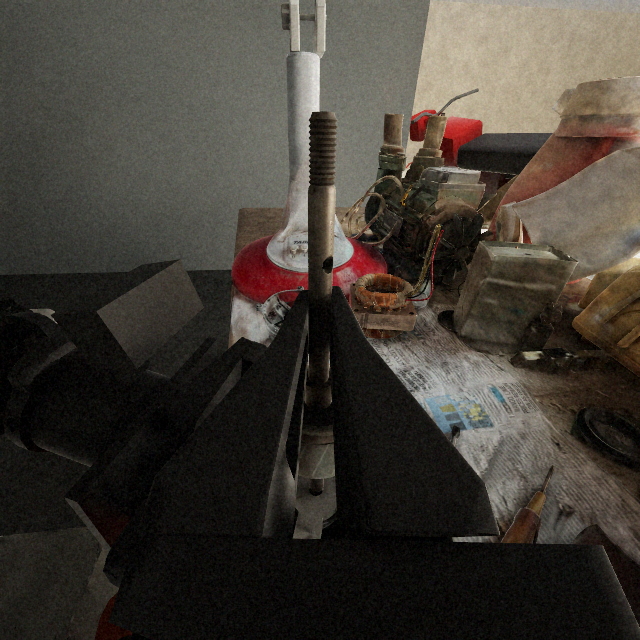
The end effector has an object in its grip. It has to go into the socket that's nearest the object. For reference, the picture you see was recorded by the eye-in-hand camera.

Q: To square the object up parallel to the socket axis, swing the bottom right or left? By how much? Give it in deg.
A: 0.2° left
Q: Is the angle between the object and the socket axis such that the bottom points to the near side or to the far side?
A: near side
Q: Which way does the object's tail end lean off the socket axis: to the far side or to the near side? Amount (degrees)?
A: 4.5° to the far side
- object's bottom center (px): (316, 485)
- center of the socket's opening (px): (315, 488)
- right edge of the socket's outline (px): (323, 488)
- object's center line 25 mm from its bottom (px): (317, 456)
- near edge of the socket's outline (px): (315, 495)
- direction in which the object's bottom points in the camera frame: [-0.02, 0.87, 0.50]
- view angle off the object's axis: 30.5°
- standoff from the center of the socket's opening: 4 mm
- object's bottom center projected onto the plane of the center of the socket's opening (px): (316, 489)
